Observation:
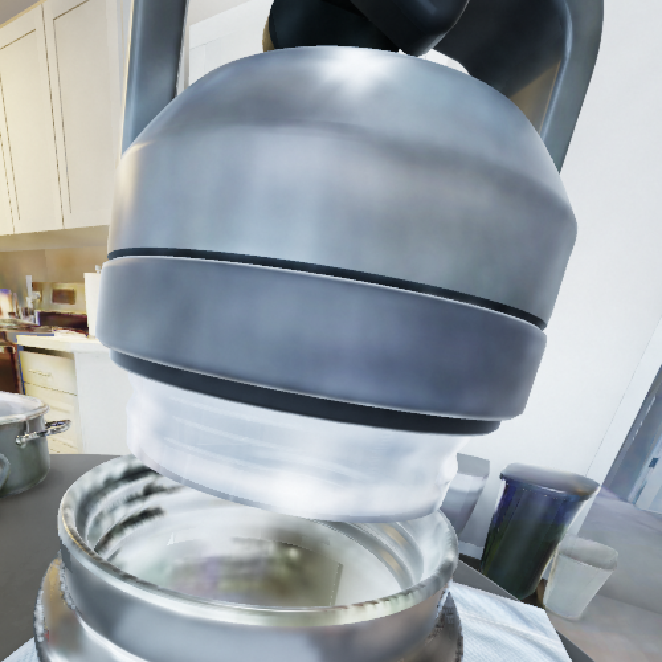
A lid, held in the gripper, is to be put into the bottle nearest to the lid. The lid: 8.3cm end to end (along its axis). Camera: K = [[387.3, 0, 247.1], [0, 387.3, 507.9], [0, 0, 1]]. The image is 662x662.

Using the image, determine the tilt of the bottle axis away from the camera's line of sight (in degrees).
68
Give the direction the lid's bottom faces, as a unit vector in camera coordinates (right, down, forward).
[-0.16, 0.90, 0.39]
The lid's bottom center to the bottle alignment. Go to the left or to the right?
Left
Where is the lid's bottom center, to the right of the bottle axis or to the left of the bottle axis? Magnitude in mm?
4 mm right
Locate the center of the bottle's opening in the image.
[259, 492]
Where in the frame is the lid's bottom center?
[283, 454]
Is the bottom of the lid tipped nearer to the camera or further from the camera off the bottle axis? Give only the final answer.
Nearer
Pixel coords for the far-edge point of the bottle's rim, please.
[267, 446]
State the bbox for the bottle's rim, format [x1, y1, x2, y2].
[70, 444, 446, 603]
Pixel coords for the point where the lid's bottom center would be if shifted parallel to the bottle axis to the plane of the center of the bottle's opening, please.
[281, 474]
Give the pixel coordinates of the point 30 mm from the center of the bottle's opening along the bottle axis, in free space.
[275, 329]
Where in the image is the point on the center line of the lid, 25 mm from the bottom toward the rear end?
[308, 334]
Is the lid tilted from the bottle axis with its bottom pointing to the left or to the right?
Left
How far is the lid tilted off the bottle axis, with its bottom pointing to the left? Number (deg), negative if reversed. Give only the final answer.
5
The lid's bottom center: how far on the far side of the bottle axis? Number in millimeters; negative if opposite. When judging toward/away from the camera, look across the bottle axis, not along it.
12
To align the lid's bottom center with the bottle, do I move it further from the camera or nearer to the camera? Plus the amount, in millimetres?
12 mm nearer
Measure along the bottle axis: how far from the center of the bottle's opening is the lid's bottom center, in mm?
5 mm
